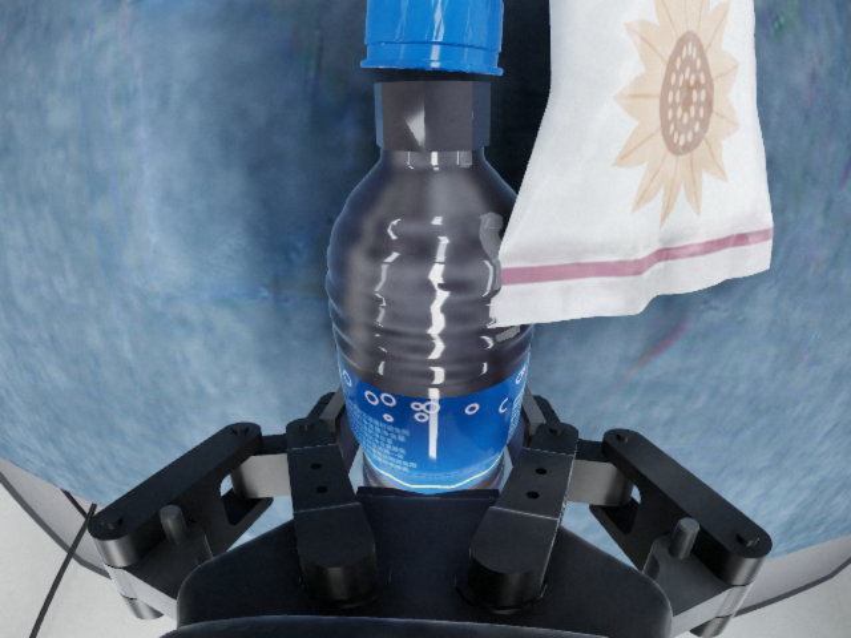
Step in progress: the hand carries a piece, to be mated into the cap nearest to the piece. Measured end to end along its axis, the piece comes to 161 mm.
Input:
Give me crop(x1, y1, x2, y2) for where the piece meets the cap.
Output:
crop(250, 0, 660, 410)
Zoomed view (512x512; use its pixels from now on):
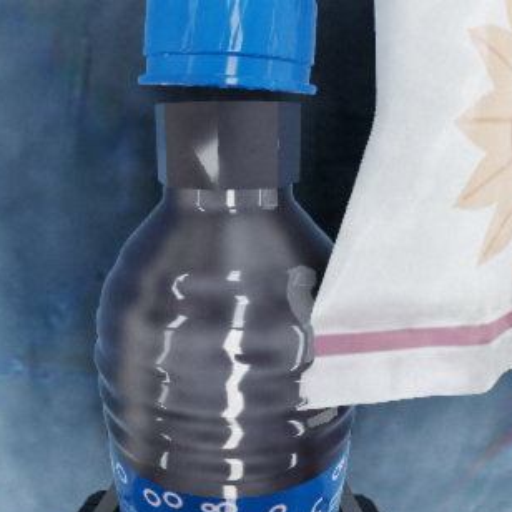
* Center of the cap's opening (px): (226, 86)
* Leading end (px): (226, 101)
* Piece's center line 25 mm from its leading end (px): (228, 232)
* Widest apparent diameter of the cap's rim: 136 px
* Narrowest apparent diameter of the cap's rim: 3 px
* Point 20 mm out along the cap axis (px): (220, 187)
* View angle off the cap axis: 89°
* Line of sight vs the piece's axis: 89°
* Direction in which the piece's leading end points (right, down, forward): [-0.01, -0.85, -0.53]
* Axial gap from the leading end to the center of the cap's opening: 2.9 mm
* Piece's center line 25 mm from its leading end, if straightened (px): (219, 231)
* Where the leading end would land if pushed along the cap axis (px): (227, 86)
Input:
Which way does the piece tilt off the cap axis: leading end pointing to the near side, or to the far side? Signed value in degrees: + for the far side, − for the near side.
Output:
+1
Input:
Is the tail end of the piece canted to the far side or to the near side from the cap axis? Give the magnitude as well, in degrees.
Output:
1° to the near side
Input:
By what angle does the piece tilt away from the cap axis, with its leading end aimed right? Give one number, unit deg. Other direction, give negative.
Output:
-4
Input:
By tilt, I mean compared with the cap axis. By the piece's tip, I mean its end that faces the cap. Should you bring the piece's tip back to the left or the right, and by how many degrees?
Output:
The right, 4°
